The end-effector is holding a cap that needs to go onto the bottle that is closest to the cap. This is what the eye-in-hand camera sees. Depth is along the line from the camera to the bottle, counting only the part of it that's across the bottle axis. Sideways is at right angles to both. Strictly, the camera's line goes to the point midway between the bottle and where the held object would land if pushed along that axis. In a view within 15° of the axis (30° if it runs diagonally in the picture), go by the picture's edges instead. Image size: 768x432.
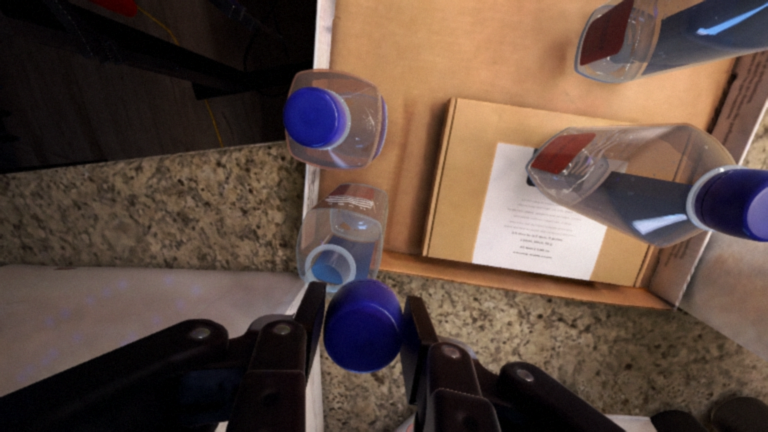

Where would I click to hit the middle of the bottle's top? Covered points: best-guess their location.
[323, 282]
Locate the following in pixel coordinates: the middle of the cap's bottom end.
[364, 310]
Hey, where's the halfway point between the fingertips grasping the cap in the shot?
[365, 309]
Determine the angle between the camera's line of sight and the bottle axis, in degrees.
30.1°
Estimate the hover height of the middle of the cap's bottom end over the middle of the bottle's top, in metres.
0.0463 m
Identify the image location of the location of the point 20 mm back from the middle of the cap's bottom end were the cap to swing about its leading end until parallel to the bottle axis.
[359, 340]
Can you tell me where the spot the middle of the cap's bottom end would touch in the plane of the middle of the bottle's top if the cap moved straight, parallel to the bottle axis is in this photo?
[373, 266]
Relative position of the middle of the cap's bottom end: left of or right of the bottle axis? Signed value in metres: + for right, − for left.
0.0241
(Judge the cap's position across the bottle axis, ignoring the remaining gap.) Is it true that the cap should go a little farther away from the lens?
Yes
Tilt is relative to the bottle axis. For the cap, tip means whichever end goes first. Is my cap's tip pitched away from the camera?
Yes.
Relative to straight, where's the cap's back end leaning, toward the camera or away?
It's leaning toward the camera.
